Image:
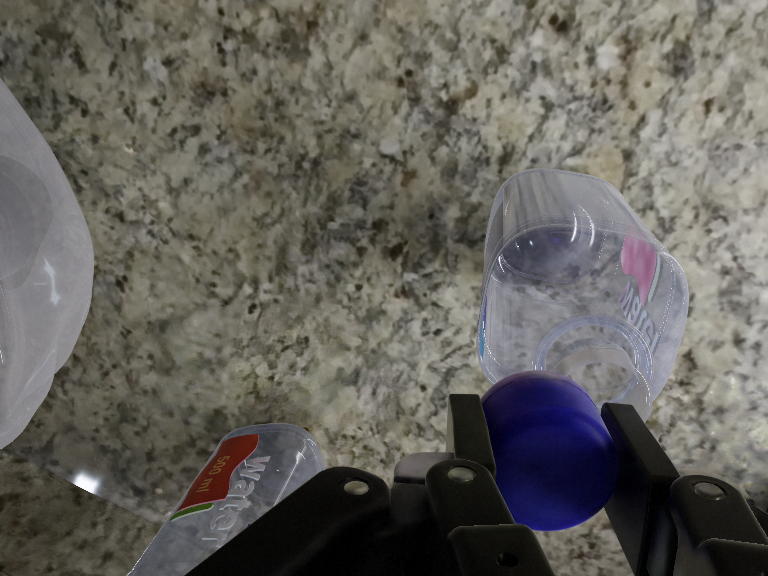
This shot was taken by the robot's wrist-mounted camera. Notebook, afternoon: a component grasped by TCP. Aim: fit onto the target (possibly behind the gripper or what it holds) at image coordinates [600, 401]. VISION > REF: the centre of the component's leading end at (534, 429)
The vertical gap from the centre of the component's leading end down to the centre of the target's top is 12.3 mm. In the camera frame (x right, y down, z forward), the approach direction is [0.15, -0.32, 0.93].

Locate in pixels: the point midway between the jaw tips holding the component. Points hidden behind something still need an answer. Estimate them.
(534, 436)
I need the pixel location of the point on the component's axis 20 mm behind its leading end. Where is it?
(548, 472)
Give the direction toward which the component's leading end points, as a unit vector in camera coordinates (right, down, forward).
[0.06, -0.26, 0.96]
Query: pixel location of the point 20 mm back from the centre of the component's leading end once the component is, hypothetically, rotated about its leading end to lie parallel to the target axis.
(539, 477)
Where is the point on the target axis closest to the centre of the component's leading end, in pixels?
(607, 426)
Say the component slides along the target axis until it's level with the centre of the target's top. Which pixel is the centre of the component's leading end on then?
(532, 404)
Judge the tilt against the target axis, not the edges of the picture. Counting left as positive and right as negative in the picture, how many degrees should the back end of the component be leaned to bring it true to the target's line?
6°
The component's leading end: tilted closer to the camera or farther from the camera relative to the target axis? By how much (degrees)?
Farther, 2°
